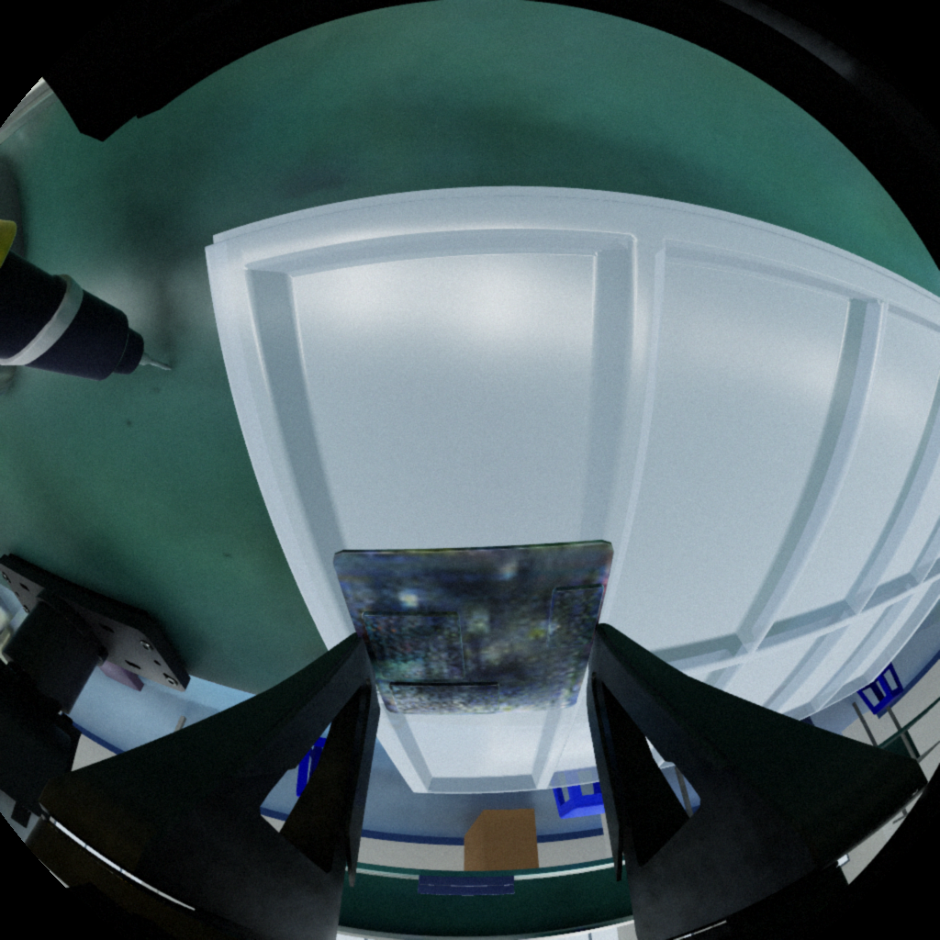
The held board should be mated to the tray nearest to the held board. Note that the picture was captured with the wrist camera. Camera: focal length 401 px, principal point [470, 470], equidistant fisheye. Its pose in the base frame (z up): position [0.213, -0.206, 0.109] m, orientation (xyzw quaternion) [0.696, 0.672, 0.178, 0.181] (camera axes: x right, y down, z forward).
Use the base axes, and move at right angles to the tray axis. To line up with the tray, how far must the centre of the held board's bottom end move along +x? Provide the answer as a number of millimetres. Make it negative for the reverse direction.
-4

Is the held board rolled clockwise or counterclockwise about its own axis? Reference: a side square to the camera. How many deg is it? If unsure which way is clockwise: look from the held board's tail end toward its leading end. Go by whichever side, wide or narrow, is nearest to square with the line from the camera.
Counterclockwise, 1 deg

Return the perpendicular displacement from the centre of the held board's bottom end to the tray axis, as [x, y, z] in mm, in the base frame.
[-4.3, -5.2, 0.0]

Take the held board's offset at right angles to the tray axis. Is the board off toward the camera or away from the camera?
away from the camera

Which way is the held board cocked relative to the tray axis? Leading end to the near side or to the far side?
Far side

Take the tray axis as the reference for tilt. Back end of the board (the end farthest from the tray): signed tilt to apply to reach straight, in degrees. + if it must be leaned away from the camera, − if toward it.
3°

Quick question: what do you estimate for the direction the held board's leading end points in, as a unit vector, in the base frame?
[0.04, 0.00, -1.00]

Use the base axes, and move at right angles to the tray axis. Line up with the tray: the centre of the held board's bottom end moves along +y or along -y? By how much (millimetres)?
-y, 5 mm

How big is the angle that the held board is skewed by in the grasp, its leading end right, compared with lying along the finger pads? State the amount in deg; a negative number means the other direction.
0
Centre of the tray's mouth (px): [457, 559]
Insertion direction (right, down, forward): [0.00, -0.49, 0.87]
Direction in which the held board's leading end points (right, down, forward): [0.00, -0.45, 0.89]
